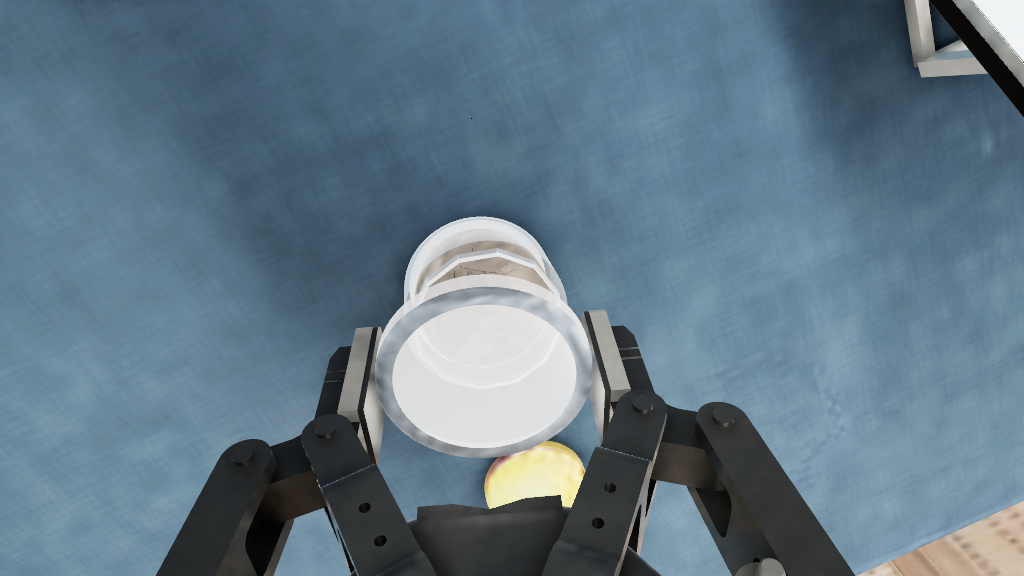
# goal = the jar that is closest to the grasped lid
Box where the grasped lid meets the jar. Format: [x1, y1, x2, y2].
[240, 116, 700, 576]
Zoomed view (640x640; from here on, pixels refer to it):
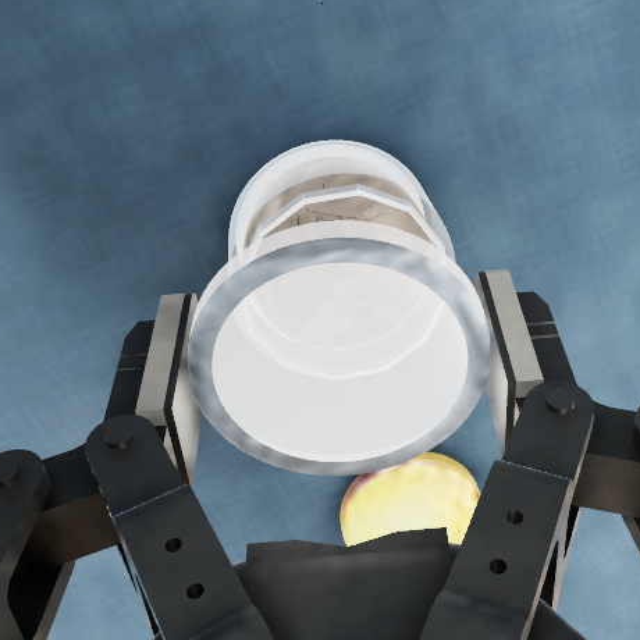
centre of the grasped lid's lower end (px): (340, 347)
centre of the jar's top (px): (346, 289)
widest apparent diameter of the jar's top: 213 px
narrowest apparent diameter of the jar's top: 185 px
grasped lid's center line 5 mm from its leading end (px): (340, 362)
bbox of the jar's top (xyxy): [237, 189, 449, 381]
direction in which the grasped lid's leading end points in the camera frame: [-0.07, -0.52, 0.85]
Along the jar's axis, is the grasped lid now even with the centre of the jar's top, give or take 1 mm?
no
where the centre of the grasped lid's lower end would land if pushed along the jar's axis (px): (319, 256)
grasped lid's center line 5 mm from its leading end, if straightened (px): (342, 360)
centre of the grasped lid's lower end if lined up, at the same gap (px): (371, 385)
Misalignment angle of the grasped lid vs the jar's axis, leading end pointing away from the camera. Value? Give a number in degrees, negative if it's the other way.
-6.4
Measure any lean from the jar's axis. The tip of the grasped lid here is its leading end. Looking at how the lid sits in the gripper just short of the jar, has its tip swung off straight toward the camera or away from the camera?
Its tip has swung 6.4° toward the camera.
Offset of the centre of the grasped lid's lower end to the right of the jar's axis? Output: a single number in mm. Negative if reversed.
-4.5
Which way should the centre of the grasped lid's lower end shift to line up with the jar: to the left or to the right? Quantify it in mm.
right, 4.5 mm
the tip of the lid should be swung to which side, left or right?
left
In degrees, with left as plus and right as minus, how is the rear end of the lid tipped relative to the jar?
+6.1°
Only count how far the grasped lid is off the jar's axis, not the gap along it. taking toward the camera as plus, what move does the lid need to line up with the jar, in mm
-11.1 mm
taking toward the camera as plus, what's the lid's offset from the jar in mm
+11.1 mm
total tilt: 8.8°
